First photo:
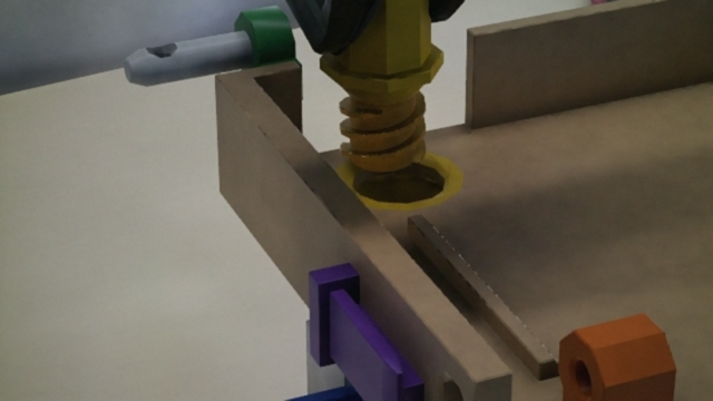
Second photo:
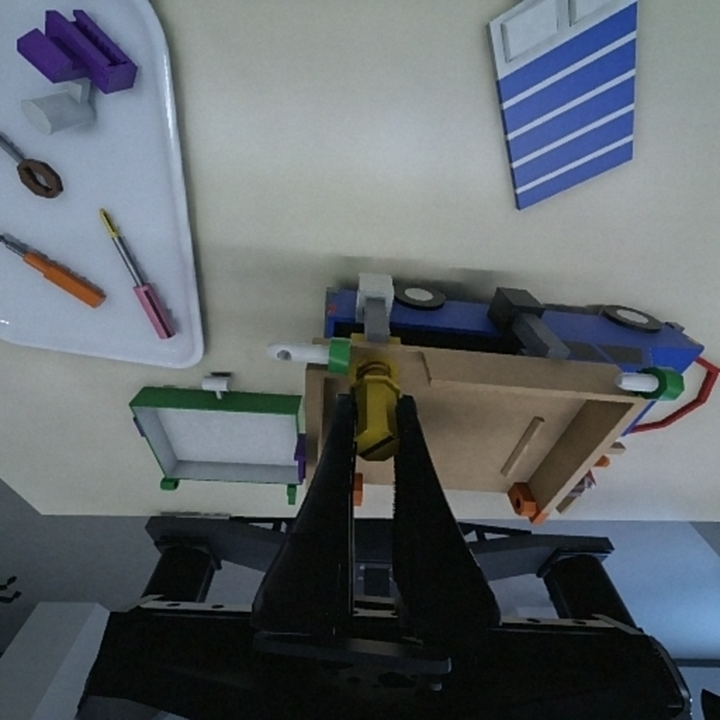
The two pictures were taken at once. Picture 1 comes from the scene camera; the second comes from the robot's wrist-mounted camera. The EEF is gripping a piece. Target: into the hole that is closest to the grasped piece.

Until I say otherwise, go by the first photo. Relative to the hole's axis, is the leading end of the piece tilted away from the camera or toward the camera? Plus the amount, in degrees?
0°
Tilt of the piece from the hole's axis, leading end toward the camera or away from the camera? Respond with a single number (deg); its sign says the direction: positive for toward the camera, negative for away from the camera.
0
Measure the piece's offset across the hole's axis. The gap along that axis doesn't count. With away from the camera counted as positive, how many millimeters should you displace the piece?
-5.4 mm
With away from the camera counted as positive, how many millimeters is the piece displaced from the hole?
5.4 mm
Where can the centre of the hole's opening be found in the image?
(398, 178)
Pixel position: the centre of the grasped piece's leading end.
(383, 157)
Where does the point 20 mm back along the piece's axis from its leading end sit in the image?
(382, 72)
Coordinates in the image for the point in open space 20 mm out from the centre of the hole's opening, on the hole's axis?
(399, 93)
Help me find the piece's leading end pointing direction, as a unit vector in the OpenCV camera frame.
[0.02, 0.88, 0.48]
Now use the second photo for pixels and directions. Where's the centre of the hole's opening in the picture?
(373, 374)
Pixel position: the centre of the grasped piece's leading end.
(373, 368)
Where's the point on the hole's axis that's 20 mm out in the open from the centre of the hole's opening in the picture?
(374, 399)
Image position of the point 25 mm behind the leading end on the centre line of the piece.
(374, 400)
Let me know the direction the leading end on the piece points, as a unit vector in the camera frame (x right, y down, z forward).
[0.01, -0.58, 0.81]
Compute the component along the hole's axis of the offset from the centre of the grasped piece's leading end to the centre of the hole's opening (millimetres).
2.3
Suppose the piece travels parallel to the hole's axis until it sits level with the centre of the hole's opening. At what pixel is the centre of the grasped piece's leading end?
(373, 365)
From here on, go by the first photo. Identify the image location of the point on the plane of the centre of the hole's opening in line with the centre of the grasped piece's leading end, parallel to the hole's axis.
(383, 166)
